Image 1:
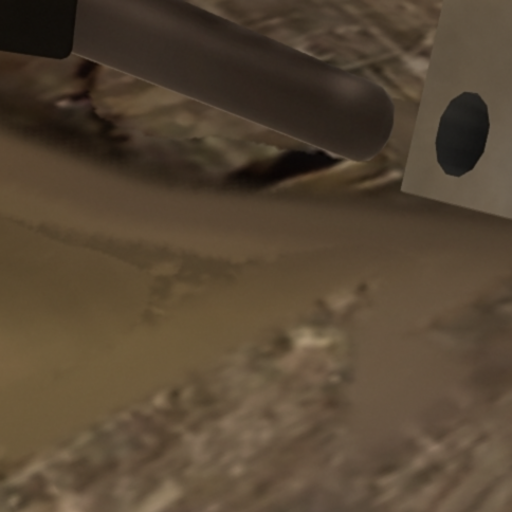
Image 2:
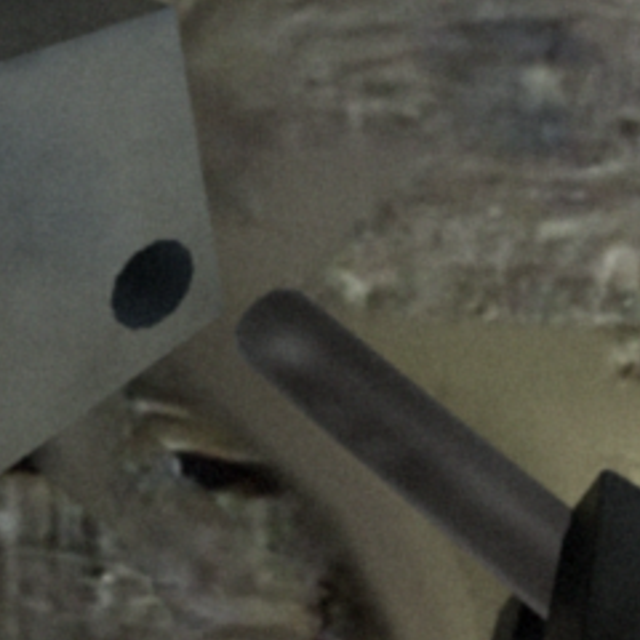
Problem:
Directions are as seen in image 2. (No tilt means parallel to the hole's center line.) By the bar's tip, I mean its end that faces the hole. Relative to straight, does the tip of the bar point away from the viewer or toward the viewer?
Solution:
toward

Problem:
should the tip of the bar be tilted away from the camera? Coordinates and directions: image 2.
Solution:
yes

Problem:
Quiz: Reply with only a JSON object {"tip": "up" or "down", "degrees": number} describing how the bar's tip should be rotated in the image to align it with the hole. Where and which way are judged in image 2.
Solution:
{"tip": "down", "degrees": 9}

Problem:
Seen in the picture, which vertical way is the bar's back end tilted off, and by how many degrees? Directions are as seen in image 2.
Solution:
Down, 9°

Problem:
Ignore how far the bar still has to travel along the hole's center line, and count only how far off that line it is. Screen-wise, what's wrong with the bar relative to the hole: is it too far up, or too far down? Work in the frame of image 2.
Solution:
It's too far up on the screen.

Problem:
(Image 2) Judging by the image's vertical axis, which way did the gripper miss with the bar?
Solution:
Up

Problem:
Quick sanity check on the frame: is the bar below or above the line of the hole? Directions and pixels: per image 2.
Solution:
Above
